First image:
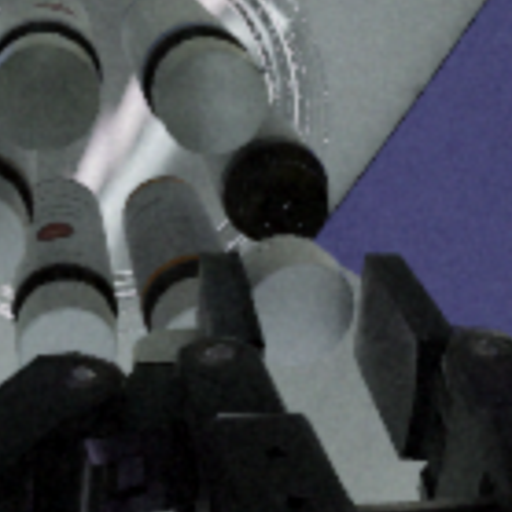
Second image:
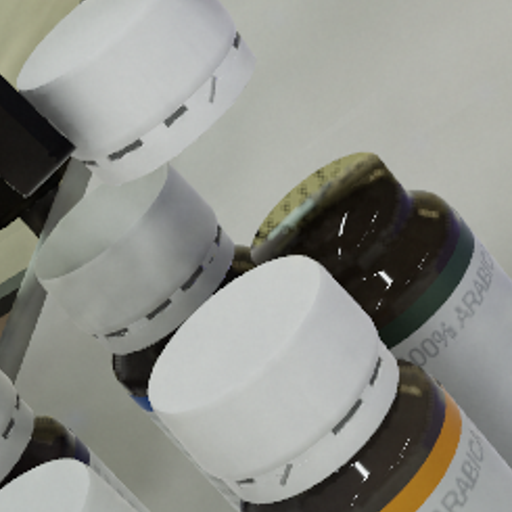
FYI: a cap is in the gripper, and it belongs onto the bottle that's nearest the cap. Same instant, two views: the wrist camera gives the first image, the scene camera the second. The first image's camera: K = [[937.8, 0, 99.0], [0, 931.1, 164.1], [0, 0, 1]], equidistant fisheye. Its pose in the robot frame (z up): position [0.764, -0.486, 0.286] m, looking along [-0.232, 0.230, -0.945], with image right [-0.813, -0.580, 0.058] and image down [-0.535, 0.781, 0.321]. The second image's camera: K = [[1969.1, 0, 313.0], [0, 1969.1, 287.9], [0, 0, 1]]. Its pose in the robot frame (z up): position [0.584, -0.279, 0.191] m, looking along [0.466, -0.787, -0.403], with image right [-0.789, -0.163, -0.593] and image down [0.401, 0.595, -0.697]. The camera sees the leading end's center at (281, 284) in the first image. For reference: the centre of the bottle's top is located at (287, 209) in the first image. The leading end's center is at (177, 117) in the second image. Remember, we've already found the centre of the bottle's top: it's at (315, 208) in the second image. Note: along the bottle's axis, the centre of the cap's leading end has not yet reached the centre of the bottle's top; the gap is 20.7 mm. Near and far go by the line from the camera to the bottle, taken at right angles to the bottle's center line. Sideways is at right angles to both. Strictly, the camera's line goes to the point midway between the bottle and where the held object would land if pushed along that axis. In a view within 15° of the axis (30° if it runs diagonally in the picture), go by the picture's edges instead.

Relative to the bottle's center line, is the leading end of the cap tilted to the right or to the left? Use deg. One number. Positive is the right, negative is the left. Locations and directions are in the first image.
-0.9
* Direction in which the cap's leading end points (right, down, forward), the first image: [-0.06, -0.30, 0.95]
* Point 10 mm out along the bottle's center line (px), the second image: (261, 143)
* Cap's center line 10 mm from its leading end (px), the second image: (116, 45)
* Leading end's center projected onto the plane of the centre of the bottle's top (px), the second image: (297, 258)
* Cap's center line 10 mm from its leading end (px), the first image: (294, 307)
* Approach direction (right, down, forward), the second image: [0.59, 0.70, 0.40]
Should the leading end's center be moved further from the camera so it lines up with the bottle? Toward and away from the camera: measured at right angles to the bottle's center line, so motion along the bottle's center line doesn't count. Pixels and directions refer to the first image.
No
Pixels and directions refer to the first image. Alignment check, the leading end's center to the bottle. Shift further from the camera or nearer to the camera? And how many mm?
3.0 mm nearer
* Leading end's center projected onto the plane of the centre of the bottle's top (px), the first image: (258, 241)
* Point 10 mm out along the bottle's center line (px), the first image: (299, 228)
